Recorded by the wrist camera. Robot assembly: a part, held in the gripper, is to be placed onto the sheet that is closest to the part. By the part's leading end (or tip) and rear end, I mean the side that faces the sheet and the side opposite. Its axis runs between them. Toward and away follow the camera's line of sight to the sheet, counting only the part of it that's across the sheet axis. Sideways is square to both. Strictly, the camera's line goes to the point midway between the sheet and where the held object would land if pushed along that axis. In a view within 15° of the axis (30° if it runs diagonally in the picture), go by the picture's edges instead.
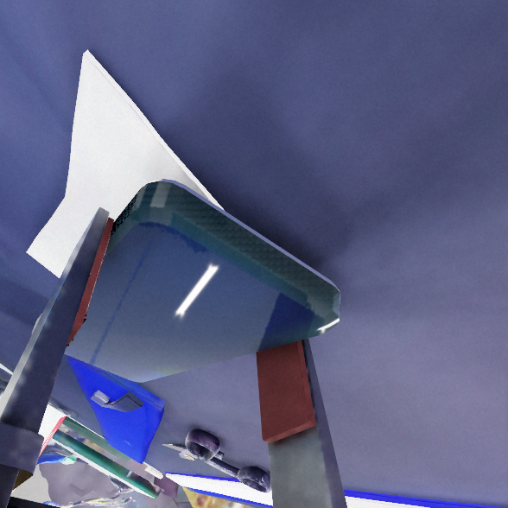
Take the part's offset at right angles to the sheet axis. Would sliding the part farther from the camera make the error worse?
No

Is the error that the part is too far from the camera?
No

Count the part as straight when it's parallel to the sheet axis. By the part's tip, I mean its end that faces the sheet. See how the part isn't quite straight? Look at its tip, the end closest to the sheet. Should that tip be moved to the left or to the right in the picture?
Right

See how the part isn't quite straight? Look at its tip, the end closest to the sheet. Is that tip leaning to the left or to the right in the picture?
Left
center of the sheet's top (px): [123, 260]
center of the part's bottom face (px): [148, 309]
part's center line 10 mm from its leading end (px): [142, 328]
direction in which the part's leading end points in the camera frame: [0.25, -0.87, 0.44]
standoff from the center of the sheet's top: 21.9 mm
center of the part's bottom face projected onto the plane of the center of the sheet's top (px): [170, 275]
